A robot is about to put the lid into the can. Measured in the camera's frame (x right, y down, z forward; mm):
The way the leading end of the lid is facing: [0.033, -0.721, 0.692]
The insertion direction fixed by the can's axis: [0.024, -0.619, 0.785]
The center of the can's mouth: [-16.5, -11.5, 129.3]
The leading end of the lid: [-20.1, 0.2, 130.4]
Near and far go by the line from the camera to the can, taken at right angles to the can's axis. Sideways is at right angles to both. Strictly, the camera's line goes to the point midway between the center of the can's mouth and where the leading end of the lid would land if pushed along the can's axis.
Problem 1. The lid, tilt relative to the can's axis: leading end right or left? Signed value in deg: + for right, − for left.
-2
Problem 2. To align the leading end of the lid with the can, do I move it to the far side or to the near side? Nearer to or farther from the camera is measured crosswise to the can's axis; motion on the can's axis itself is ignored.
near side
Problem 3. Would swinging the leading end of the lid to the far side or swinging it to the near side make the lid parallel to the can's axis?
far side
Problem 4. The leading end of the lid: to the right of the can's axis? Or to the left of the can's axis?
left
